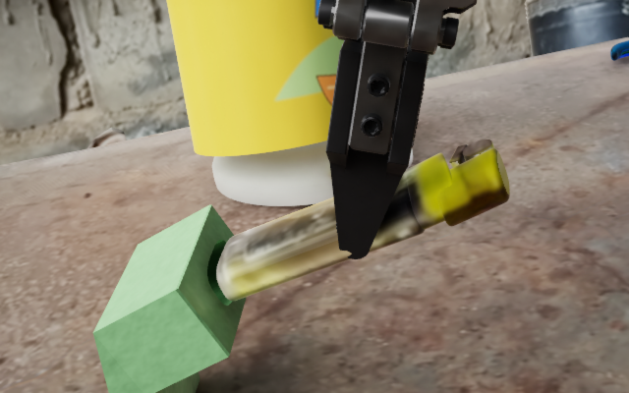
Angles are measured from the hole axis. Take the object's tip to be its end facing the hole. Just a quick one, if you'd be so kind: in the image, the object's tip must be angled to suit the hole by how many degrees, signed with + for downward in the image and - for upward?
+6°
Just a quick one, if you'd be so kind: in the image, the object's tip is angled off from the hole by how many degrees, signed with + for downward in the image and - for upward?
-6°
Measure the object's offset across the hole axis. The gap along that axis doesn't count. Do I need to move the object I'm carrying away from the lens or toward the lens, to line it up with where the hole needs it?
I need to move it away from the lens.
